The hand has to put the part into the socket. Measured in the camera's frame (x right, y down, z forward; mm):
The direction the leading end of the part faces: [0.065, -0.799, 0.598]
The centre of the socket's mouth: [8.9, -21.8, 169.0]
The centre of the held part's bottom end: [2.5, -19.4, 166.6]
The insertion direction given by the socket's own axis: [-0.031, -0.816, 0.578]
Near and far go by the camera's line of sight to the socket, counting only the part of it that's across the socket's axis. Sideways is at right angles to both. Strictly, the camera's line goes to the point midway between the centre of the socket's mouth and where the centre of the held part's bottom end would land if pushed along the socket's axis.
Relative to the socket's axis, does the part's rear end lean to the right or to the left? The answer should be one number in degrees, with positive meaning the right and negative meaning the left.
-5

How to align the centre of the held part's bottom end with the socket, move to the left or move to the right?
right

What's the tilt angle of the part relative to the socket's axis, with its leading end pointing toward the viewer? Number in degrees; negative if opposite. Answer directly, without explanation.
-2

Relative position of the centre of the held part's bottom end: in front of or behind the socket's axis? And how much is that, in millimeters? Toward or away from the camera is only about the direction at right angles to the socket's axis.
in front, 1.0 mm
